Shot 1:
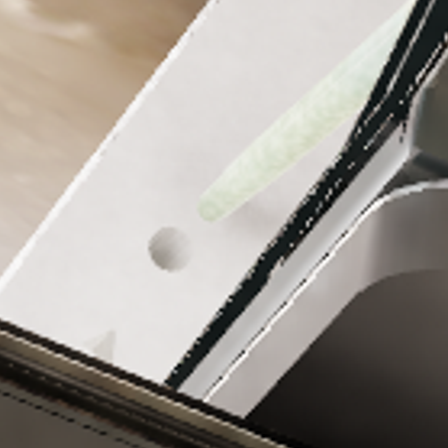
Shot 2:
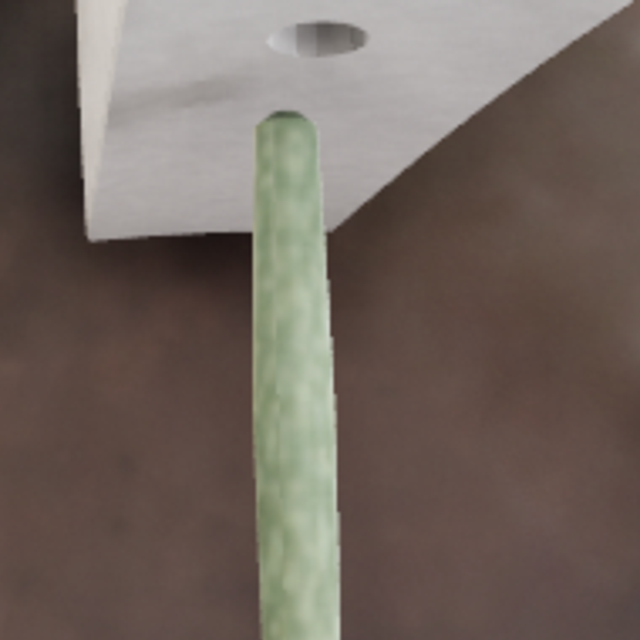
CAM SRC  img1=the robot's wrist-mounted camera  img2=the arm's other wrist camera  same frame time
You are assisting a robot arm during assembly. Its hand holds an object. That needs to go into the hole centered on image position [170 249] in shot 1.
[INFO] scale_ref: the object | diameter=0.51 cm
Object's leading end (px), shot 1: (209, 209)
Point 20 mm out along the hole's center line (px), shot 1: (220, 201)
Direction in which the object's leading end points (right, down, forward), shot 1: [-0.39, 0.44, 0.81]
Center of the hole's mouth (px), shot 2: (318, 39)
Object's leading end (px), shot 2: (285, 114)
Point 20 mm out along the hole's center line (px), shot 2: (334, 331)
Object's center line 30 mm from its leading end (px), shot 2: (297, 539)
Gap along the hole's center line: 3 mm
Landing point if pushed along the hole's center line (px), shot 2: (283, 73)
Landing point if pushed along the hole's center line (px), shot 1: (201, 217)

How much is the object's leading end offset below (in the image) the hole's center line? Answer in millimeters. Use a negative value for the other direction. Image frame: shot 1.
-5

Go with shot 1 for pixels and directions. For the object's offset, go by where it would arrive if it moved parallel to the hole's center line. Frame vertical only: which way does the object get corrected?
Toward the bottom

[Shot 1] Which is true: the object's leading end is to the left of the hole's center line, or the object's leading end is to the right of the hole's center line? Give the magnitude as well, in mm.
Right, 4 mm

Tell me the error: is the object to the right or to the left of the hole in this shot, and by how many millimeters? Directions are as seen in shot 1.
To the right, 4 millimeters

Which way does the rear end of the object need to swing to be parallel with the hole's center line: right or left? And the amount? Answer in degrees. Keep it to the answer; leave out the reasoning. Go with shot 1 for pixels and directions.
Left, 1 degree

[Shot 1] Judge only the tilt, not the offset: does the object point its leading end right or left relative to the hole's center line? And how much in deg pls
Left, 1 degree

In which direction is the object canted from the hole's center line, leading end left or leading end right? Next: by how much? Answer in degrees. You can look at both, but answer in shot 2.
Right, 1 degree
